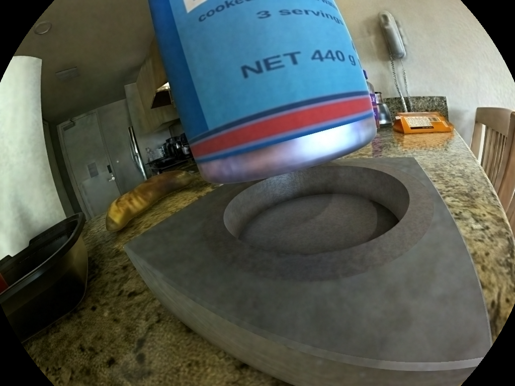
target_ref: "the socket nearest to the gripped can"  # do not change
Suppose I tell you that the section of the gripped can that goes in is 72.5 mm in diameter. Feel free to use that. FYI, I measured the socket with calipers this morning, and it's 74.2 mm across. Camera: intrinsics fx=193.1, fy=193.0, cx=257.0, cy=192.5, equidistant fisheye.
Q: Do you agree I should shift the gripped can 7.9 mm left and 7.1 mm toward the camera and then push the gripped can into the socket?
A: No. That move goes the wrong way. Tilt the gripped can's tail end 4° right, pivoting on its leading end. Move the gripped can 7.9 mm right and 7.1 mm toward the camera. Then slide it straight in.
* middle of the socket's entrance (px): [314, 192]
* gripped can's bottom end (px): [288, 149]
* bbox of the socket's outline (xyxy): [223, 165, 409, 253]
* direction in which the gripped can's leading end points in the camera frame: [0.30, 0.90, 0.33]
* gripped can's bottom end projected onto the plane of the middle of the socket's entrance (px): [295, 188]
